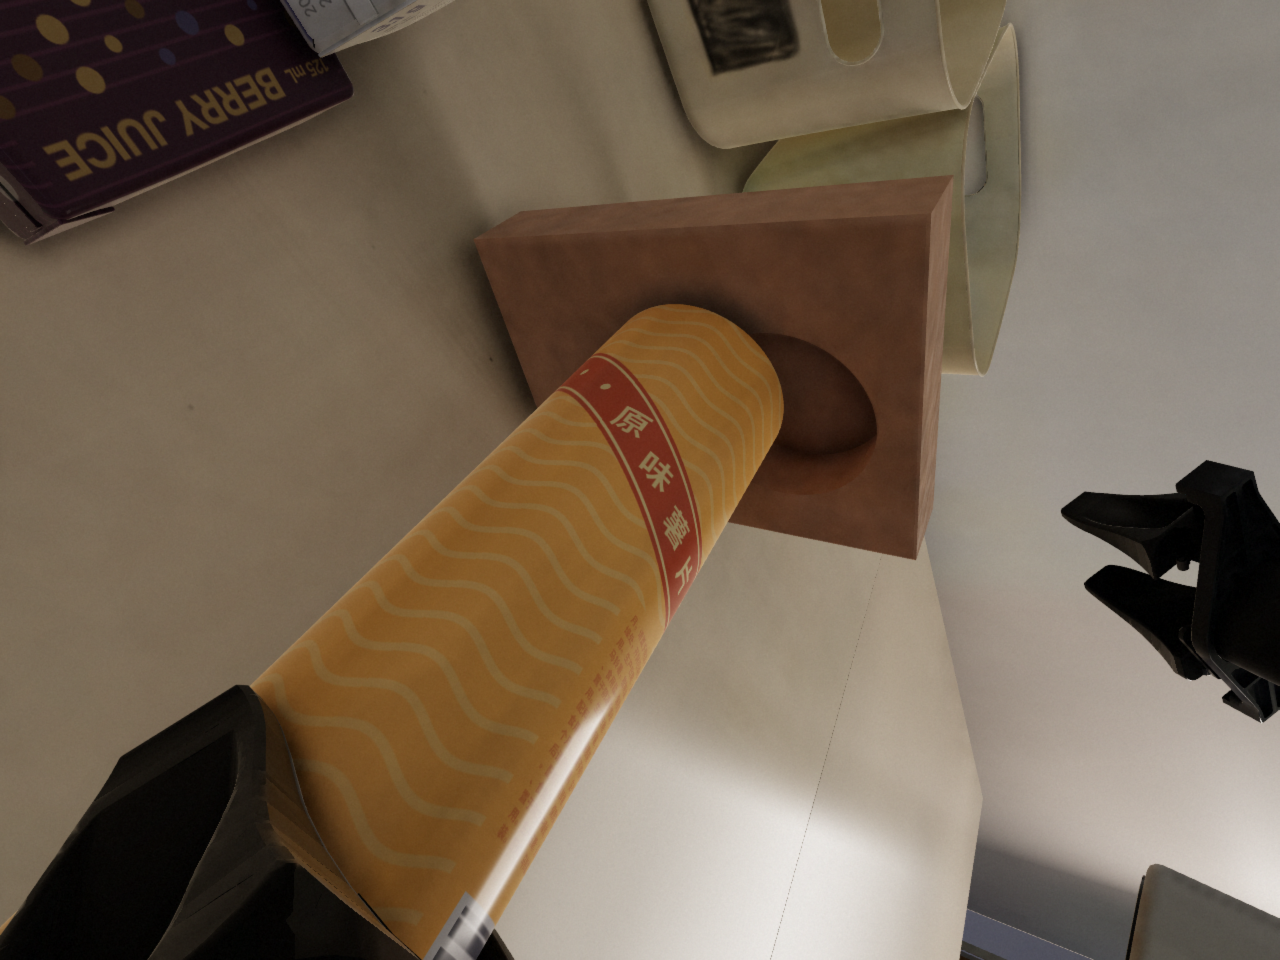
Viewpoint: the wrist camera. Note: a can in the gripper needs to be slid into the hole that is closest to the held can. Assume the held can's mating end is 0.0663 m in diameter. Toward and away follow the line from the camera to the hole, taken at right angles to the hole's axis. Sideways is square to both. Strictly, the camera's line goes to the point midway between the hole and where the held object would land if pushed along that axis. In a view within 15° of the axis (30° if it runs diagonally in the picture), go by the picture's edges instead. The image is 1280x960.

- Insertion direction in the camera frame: [0.49, -0.62, 0.62]
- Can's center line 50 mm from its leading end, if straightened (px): [619, 479]
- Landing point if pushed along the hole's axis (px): [701, 380]
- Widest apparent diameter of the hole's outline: 195 px
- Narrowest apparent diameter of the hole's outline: 150 px
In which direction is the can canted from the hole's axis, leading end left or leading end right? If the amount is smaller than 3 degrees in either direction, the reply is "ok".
ok
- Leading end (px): [692, 392]
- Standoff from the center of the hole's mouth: 8 mm
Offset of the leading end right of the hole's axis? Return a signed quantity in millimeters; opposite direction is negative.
-30
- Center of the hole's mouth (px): [777, 420]
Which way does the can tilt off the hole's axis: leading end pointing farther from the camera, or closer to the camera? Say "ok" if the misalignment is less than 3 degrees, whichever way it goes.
ok
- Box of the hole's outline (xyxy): [691, 332, 876, 494]
